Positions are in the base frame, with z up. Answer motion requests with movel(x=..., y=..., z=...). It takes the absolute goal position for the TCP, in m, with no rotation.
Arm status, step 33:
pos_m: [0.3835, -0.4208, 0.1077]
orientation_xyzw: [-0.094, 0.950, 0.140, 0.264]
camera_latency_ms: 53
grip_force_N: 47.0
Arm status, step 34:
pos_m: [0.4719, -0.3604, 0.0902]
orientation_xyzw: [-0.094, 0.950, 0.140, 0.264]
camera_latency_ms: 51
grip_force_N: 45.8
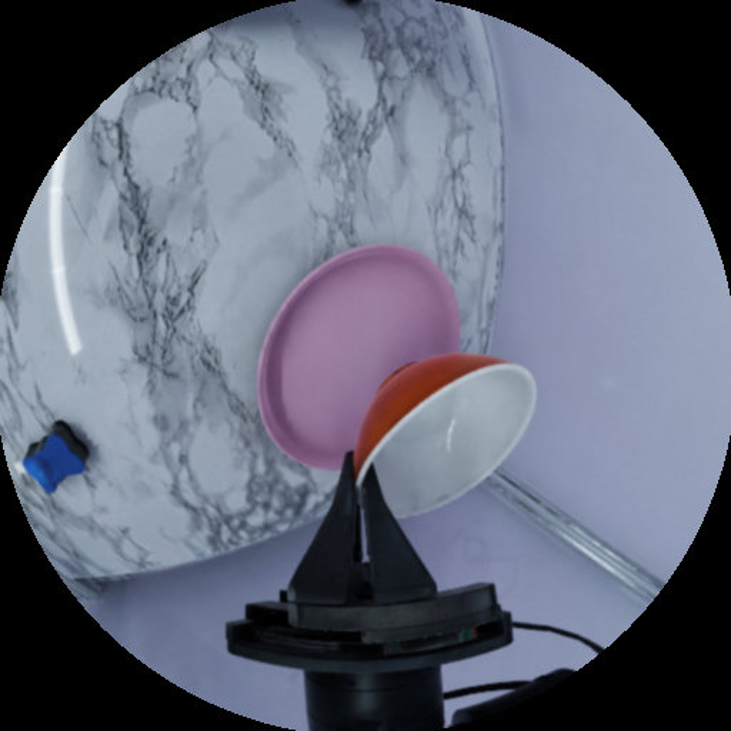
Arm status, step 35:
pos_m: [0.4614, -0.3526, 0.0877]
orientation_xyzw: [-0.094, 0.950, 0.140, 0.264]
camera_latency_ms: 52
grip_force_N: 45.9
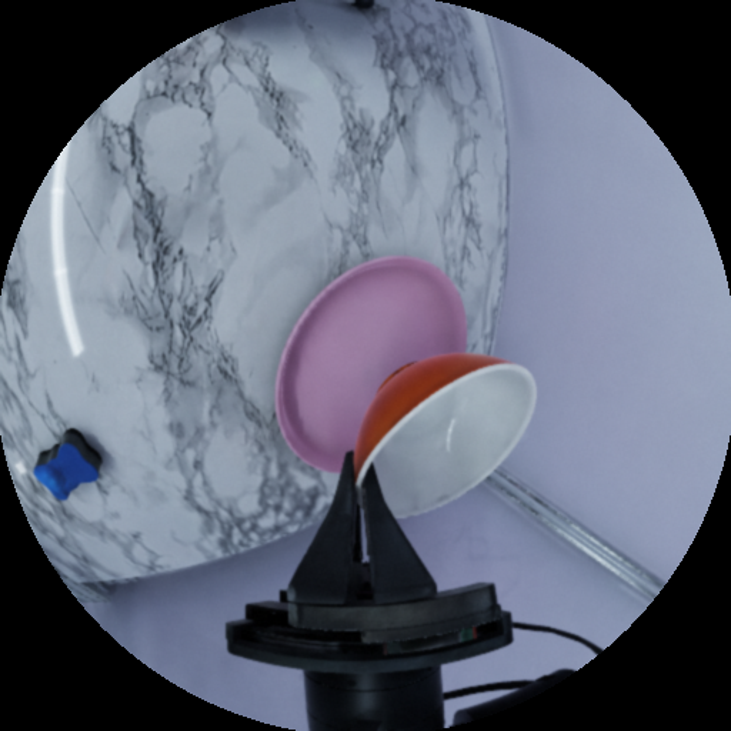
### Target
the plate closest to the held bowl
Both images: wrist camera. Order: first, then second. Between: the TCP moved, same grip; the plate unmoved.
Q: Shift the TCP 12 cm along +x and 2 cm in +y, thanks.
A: movel(x=0.5814, y=-0.3326, z=0.0877)
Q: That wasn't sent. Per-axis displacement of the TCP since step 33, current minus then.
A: [0.0779, 0.0682, -0.0200]
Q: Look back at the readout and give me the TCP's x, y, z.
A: [0.4614, -0.3526, 0.0877]
